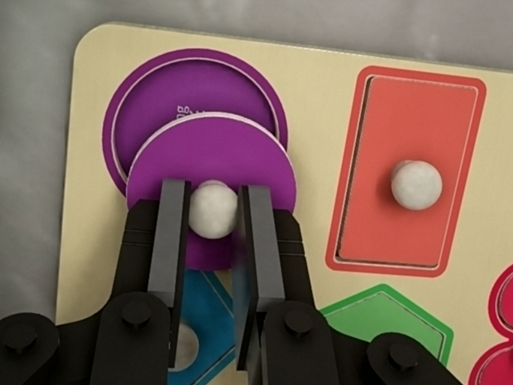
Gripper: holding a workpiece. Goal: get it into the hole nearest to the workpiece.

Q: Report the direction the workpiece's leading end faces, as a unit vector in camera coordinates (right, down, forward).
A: [-0.10, -0.31, 0.94]
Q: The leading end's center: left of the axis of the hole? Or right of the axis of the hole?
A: Right
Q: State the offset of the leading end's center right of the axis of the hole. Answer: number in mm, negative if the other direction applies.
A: 2.6
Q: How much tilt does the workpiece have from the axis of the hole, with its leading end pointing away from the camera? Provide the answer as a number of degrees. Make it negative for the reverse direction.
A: -3.9
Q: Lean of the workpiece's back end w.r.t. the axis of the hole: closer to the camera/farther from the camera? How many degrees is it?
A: Farther, 3.9 degrees
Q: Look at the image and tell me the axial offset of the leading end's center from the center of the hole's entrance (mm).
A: 10.1 mm
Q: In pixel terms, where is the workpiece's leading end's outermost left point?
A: (127, 200)
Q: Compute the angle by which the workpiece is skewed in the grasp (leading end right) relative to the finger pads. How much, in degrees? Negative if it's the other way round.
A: -0.8
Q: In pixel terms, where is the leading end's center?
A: (212, 191)
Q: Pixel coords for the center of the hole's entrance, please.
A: (196, 140)
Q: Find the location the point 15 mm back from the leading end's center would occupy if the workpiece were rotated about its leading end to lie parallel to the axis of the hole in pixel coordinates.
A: (215, 215)
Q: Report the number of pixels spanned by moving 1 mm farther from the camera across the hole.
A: 3.6
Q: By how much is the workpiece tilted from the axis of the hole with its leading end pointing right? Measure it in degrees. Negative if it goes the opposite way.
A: 1.2
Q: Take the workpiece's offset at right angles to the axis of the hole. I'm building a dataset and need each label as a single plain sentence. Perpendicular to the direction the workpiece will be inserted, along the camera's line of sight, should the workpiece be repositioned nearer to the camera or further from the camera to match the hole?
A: It should be repositioned nearer to the camera.
